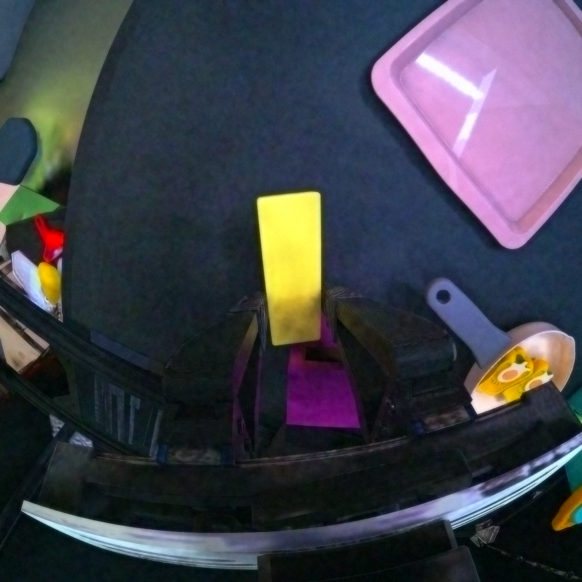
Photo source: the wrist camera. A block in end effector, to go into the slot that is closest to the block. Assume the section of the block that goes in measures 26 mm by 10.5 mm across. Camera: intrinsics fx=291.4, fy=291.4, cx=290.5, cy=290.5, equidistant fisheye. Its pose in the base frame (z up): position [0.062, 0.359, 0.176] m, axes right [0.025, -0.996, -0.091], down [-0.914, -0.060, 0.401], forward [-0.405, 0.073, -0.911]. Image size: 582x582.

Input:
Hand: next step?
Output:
Tilt the block's back end 4° right and 5° away from the camera, pivoting on its leading end. Twist it 12° clockwise, as seen from its back end. Move the block 20.1 mm right and 7.1 mm towards the camera. Then guide it straight in.
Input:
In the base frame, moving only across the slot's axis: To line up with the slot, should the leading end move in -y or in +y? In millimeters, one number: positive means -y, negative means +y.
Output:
20.0
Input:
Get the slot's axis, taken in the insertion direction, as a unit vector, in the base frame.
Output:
[-1.00, 0.00, 0.00]
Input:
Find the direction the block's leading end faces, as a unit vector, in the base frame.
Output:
[-0.99, -0.07, -0.09]
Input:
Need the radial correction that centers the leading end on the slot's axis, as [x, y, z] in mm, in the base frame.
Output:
[0.0, -20.0, 7.5]
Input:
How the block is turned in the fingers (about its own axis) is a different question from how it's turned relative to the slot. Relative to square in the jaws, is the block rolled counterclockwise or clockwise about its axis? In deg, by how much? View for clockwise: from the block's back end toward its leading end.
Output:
counterclockwise, 3°
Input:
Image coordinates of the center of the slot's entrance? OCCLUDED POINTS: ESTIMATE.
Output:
(332, 354)
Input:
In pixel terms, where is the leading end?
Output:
(295, 338)
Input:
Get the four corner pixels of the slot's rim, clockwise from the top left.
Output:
(306, 346), (357, 349), (359, 363), (305, 360)
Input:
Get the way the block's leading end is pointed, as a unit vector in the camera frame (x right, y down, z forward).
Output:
[0.06, 0.88, 0.48]
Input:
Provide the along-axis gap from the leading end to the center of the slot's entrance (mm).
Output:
4.1 mm
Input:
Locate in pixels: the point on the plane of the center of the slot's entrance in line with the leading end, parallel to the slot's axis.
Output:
(295, 344)
